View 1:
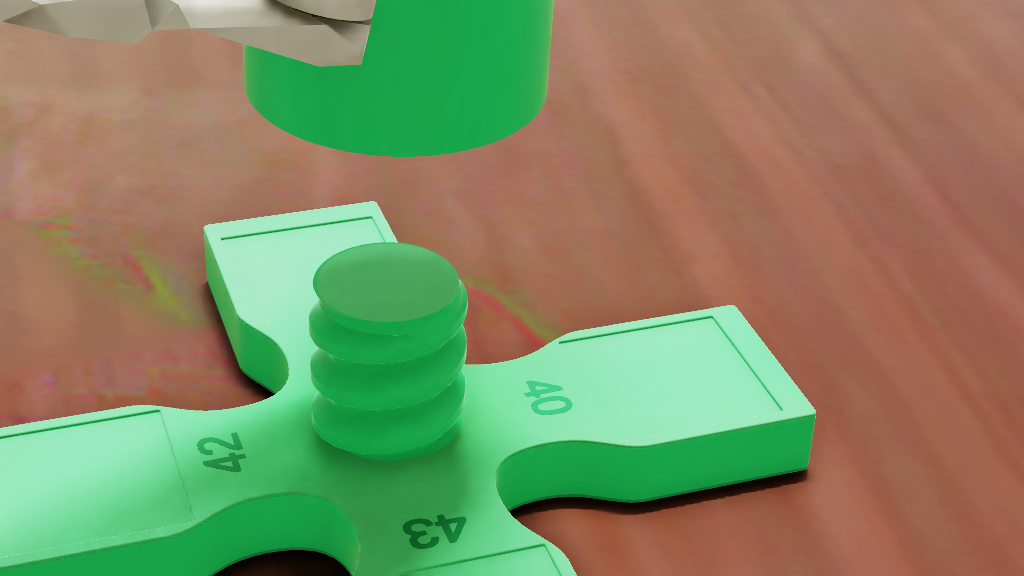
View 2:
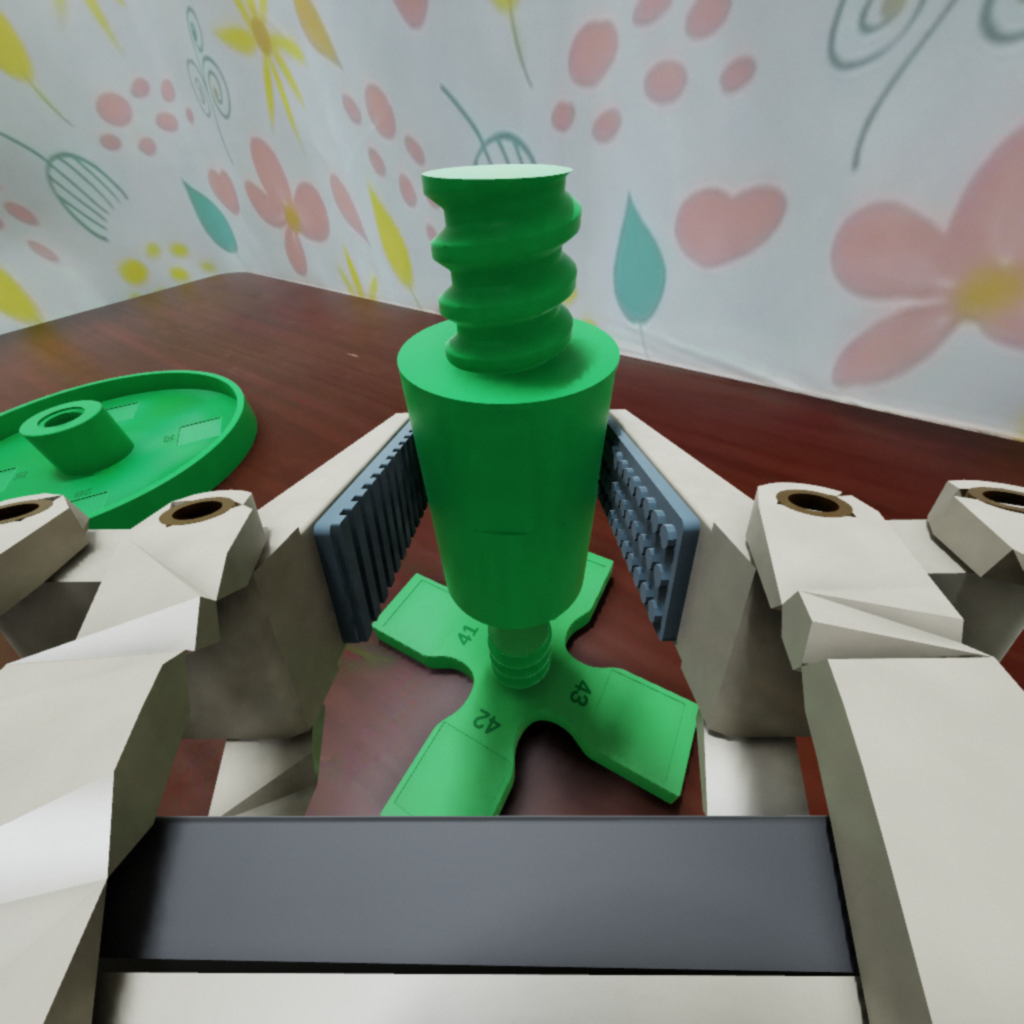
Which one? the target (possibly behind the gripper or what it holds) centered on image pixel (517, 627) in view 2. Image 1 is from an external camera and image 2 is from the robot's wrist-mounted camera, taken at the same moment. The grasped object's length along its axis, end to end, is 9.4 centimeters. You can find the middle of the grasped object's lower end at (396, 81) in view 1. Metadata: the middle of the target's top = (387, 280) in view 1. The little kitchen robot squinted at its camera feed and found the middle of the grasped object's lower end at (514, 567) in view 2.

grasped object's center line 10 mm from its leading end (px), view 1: (398, 15)
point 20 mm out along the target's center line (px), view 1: (386, 162)
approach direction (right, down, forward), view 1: [-0.03, 0.83, 0.55]
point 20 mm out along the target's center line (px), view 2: (515, 595)
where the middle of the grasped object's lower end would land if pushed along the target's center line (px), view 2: (517, 622)
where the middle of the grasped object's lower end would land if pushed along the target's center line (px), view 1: (396, 275)

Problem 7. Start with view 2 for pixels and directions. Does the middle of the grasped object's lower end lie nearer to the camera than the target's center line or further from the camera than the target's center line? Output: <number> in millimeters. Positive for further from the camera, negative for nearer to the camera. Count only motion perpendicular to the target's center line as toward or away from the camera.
1.9

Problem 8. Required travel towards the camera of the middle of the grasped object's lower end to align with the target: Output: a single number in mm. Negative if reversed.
1.9

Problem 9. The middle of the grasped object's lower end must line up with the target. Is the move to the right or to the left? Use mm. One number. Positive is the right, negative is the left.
-0.2

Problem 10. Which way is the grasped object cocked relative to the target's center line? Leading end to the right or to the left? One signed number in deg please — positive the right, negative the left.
-1

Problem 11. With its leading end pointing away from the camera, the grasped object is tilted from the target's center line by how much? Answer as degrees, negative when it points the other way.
-1

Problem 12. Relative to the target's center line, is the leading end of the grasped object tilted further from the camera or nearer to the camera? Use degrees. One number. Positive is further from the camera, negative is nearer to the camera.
-1

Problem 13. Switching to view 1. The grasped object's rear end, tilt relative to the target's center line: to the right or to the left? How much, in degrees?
right, 1°
